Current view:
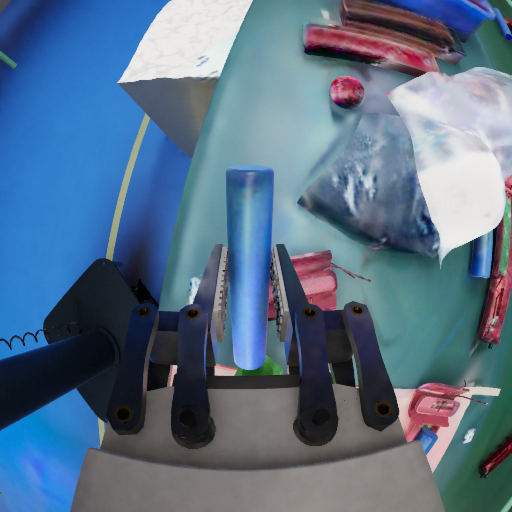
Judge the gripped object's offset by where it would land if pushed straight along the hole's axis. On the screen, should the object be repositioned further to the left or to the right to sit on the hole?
It should be repositioned further to the right.
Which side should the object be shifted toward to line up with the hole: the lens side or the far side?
the lens side
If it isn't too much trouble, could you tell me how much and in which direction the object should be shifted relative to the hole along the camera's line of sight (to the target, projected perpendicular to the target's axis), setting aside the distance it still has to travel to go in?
6.5 mm toward the camera
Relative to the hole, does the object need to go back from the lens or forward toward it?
Forward toward the lens, 6.5 mm.
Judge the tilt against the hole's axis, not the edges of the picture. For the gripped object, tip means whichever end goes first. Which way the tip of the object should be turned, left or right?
It should be turned to the right.
